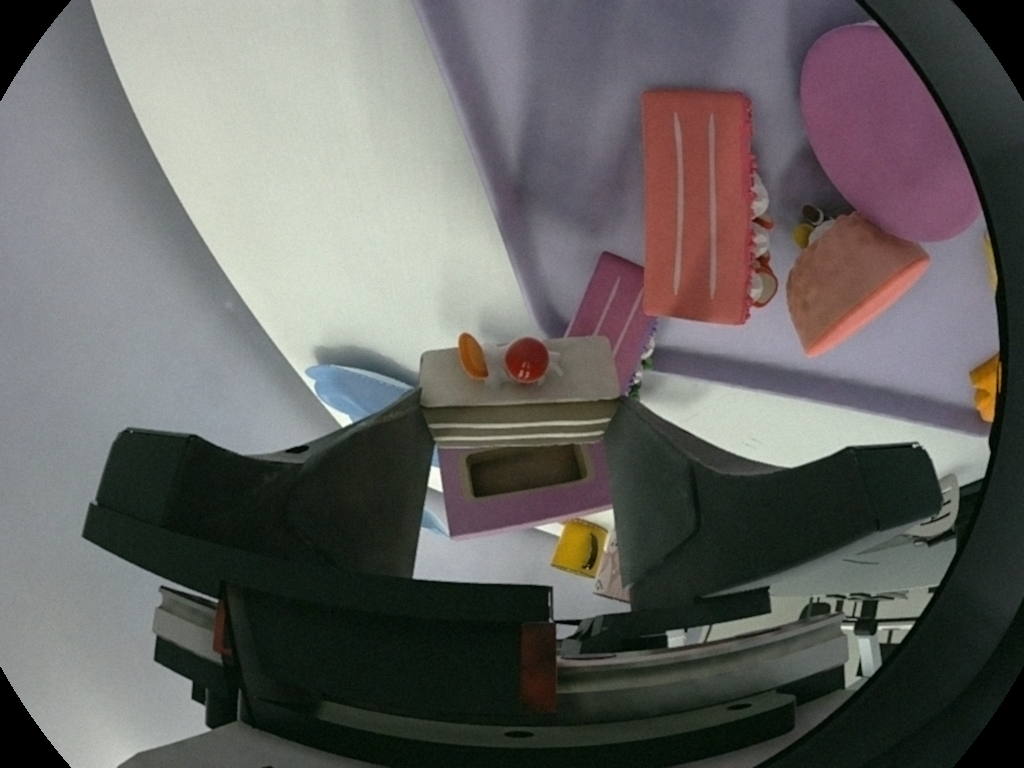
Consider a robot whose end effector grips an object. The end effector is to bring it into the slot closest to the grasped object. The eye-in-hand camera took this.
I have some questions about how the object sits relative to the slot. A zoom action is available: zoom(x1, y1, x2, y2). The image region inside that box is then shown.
zoom(390, 280, 660, 550)
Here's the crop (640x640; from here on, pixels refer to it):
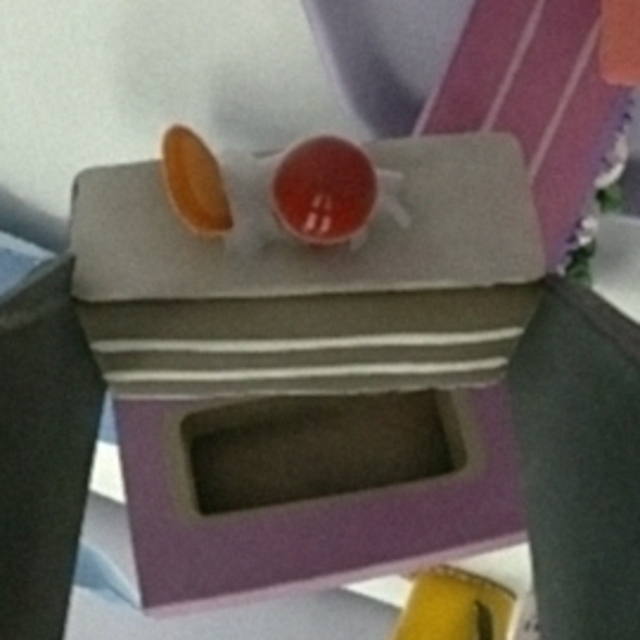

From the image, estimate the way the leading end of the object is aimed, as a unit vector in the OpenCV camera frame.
[-0.01, 0.51, 0.86]

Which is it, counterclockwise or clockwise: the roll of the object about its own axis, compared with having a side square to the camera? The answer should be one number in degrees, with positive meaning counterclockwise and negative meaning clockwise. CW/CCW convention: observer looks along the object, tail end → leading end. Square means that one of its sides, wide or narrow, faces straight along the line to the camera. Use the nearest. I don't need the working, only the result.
6

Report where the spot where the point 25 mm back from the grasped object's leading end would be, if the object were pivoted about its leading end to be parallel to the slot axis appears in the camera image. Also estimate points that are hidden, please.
x=298, y=259

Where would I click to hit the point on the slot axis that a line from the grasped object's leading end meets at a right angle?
x=329, y=318

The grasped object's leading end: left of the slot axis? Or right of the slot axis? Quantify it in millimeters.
4.9 mm left

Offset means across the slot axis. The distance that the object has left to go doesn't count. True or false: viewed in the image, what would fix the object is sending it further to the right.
True

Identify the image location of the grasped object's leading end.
x=299, y=326

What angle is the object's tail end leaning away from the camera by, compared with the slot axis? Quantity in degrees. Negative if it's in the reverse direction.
3

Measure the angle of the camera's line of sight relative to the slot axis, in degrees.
16

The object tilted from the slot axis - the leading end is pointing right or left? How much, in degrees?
1° left

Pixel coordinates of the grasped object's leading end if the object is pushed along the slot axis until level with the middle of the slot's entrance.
x=302, y=447

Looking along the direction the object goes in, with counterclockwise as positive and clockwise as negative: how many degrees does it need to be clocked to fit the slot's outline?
8°

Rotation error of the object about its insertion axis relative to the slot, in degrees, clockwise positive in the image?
+8

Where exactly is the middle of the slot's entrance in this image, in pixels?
x=322, y=441

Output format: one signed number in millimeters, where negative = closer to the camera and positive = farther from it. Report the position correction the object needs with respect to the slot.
1.6

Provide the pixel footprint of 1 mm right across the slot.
4.1

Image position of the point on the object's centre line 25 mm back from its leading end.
x=302, y=251
